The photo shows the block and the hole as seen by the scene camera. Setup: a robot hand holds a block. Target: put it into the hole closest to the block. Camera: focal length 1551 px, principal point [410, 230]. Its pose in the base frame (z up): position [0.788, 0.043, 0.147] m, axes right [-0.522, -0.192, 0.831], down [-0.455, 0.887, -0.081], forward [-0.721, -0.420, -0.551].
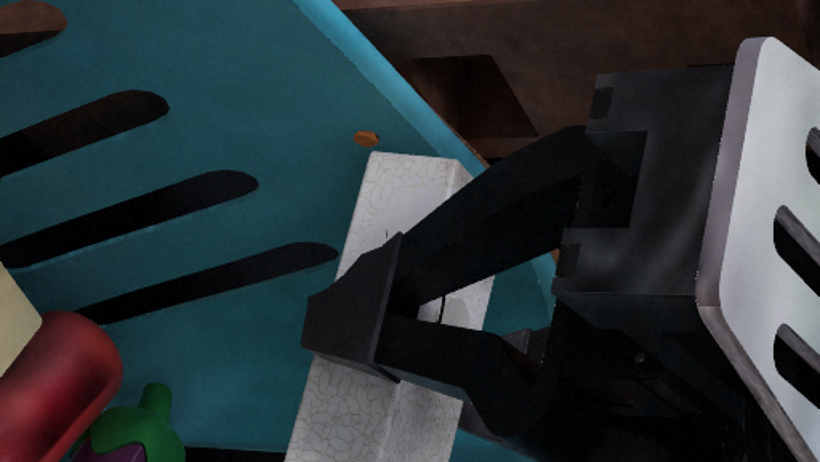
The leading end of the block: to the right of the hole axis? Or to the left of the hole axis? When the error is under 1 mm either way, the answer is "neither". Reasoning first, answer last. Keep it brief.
Leading end at [442, 184], hole at [471, 99]
Gap along the axis ≈ 20.4 mm
Pushed straight in, it lands at [459, 103]
Its miss has a component of 10.9 px to the left
Scale that way ≈ 4.52 px/mm
Offset = 10.9 / 4.52 = 2.4 mm
Answer: left

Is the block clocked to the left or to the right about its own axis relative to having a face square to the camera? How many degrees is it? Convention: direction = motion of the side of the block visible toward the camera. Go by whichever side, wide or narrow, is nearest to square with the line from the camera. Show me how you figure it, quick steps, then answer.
Across its leading end, its midline runs from [399, 179] to [485, 188]
Square to the camera, that would run from [395, 172] to [488, 196]
So it's rolled about 26° to the left
Answer: left, 26°

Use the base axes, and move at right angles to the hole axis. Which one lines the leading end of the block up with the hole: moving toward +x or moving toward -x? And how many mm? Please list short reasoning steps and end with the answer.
Move to the right ≈ 2.4 mm, along [-0.59, 0.00, 0.81]
Move away from the viewer ≈ -3.0 mm, along [-0.81, 0.00, -0.59]
x: 2.4 × -0.59 + -3.0 × -0.81 = 1.0 mm
Answer: +x, 1.0 mm

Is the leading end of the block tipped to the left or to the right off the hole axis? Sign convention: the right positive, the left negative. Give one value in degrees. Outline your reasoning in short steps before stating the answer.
Leading end at [442, 184]
50 mm back along its center line: [383, 406]
If it were straight, that would be at [396, 400]
The difference has a component of 12.0 px to the left
At about 4.87 px/mm, that's 12.0 / 4.87 = 2.5 mm
Its tail end leans asin(2.5 / 50) = 3° that way, so its leading end points to the right
Answer: +3

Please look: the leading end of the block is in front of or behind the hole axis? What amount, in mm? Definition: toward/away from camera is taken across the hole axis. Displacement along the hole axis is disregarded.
behind, 3.0 mm

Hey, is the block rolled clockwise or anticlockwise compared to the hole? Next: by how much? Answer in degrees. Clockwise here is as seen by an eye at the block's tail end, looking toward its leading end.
clockwise, 2°

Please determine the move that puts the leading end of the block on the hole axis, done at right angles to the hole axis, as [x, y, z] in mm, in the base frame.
[1.0, 0.0, 3.7]

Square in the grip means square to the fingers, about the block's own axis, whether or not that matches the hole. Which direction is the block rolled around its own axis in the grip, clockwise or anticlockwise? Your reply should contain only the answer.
clockwise

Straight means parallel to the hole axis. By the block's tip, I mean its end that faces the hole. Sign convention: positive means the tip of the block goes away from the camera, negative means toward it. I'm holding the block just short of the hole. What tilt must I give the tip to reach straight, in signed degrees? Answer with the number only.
9

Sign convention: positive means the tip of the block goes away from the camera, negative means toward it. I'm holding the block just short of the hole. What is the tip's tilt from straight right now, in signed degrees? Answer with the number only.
-9

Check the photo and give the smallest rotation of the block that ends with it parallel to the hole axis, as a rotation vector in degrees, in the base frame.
[7, 0, -5]
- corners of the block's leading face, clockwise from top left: [369, 149], [458, 158], [510, 217], [427, 207]
